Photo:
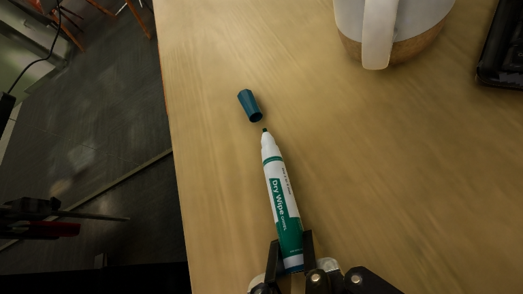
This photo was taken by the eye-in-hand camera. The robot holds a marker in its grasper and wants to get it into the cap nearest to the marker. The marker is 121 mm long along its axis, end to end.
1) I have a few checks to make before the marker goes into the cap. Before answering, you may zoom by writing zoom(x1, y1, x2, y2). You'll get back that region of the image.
zoom(210, 80, 310, 180)
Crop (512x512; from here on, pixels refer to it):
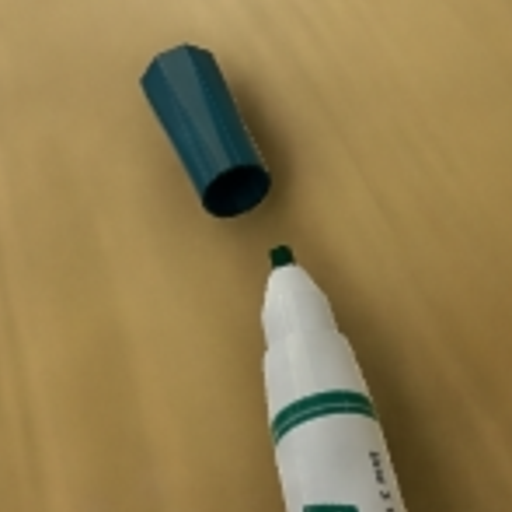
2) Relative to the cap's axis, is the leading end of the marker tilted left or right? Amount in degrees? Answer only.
Right, 10°
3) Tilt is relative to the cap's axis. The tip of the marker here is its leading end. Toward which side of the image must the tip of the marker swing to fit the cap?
Left
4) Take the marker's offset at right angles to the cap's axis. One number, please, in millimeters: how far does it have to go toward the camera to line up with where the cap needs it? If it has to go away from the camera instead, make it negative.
-2 mm
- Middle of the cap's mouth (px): [236, 191]
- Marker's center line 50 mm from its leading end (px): [341, 487]
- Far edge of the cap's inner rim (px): [246, 210]
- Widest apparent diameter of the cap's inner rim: 67 px
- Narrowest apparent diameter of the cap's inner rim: 43 px
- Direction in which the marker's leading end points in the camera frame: [-0.19, -0.81, 0.55]
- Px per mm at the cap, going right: 5.1
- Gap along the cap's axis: 18 mm
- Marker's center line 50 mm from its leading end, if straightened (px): [396, 470]
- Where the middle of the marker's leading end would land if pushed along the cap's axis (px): [245, 178]
